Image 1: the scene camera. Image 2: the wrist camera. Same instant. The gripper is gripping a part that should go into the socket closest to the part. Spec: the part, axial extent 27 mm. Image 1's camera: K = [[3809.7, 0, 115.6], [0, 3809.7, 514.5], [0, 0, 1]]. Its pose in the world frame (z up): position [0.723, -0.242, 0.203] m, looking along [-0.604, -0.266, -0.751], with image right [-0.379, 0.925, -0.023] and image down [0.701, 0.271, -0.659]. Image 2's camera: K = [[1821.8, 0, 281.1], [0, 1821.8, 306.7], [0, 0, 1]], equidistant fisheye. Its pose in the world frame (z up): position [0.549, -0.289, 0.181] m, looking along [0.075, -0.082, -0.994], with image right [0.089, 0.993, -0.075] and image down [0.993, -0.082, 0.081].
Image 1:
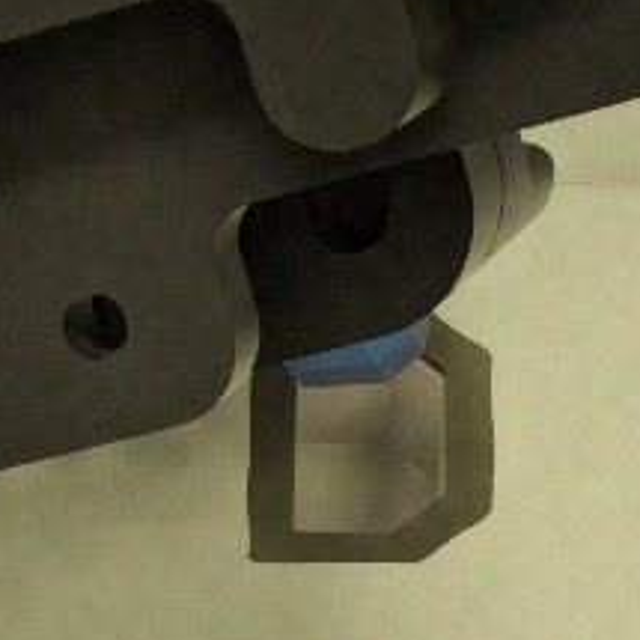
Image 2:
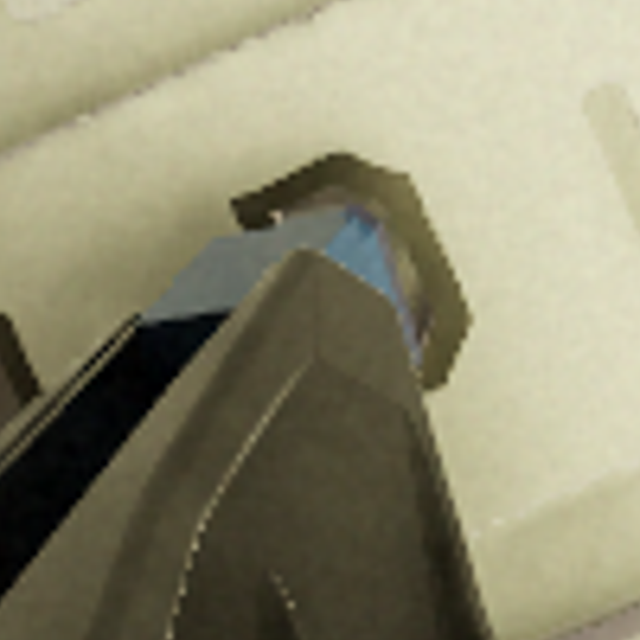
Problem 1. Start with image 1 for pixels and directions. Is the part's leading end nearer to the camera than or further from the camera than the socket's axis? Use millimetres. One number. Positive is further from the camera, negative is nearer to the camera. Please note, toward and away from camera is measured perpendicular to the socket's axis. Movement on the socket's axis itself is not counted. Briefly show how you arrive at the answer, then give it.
Leading end at (380, 271), socket at (370, 428)
Gap along the axis ≈ 14.9 mm
Pushed straight in, it lands at (373, 430)
Its miss has a component of 1.6 px nearer to the camera
Scale that way ≈ 11.09 px/mm
Offset = 1.6 / 11.09 = 0.1 mm
Answer: -0.1
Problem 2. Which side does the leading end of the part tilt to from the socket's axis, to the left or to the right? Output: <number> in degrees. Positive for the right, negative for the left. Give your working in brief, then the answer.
Leading end at (380, 271)
10 mm back along its center line: (322, 188)
If it were straight, that would be at (385, 156)
The difference has a component of 60.7 px to the left
At about 16.31 px/mm, that's 60.7 / 16.31 = 3.7 mm
Its rear end leans asin(3.7 / 10) = 22° that way, so its leading end points to the right
Answer: 22
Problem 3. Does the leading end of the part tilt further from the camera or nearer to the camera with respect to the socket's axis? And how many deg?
further, 13°
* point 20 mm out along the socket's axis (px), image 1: (379, 211)
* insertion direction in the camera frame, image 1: [0.02, 0.66, 0.75]
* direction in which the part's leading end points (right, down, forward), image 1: [0.41, 0.46, 0.79]
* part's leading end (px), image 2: (359, 296)
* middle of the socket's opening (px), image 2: (361, 283)
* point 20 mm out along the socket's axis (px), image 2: (353, 300)
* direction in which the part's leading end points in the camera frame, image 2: [0.33, -0.40, 0.85]
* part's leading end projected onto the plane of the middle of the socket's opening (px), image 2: (364, 284)
